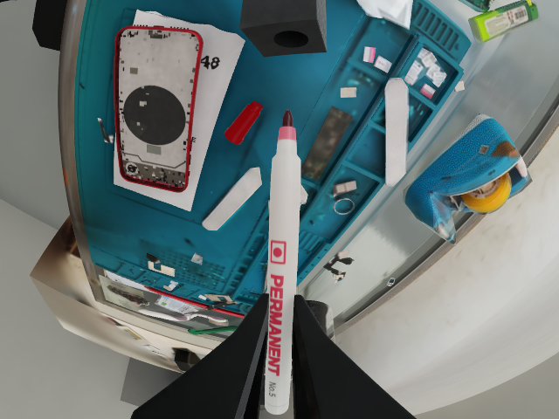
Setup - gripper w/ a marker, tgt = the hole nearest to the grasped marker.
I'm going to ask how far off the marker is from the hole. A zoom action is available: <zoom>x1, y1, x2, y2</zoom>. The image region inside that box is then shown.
<zoom>180, 0, 410, 230</zoom>
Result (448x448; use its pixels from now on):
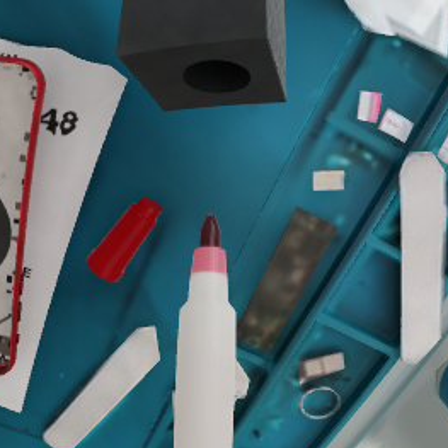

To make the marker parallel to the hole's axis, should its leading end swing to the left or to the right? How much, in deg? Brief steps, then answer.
Leading end at [210, 214]
30 mm back along its center line: [206, 350]
If it were straight, that would be at [205, 351]
The difference has a component of 0.9 px to the right
At about 4.75 px/mm, that's 0.9 / 4.75 = 0.2 mm
Its back end leans asin(0.2 / 30) = 0° that way
Answer: 0°

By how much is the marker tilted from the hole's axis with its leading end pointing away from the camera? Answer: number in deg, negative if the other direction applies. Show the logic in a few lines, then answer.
If it were straight, the marker would be seen about 74° from end-on
It's seen about 70° from end-on
Its back end leans 74 - 70 = 4° nearer to the camera, so its leading end points further from the camera
Answer: 4

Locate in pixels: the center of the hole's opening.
[216, 77]

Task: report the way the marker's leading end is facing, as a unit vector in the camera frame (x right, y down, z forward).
[0.04, -1.00, -0.02]

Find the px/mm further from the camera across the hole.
2.1

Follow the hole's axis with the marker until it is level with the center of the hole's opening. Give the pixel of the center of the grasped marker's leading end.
[215, 76]

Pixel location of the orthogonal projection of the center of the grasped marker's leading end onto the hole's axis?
[211, 214]

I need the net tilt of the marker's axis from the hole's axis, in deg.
5
